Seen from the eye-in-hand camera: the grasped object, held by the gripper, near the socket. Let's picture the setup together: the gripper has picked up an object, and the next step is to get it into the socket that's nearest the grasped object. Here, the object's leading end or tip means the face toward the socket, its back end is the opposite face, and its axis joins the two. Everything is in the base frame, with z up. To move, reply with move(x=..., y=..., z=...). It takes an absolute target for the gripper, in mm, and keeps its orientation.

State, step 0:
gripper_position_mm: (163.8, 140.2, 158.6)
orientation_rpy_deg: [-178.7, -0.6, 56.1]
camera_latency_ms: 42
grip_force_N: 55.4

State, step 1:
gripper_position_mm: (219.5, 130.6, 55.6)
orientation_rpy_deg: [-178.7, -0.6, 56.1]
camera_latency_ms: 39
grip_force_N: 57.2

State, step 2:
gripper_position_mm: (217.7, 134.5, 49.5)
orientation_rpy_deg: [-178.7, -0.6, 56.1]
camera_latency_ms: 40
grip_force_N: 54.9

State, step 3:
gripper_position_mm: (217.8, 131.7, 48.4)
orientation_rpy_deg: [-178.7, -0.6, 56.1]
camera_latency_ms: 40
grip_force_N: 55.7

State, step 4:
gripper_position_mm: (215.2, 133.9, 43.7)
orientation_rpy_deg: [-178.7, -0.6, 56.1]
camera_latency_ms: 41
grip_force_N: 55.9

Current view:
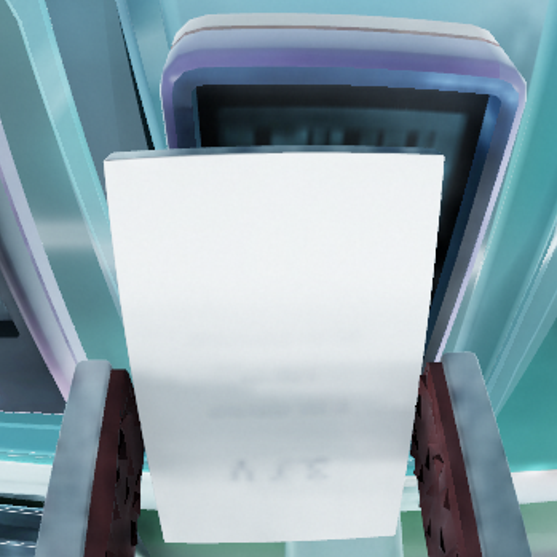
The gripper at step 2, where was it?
(217.7, 134.5, 49.5)
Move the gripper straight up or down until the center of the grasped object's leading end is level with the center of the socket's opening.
move(x=215.2, y=133.9, z=21.9)
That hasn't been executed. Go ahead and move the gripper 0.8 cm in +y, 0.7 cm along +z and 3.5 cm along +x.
move(x=250.2, y=141.9, z=50.7)
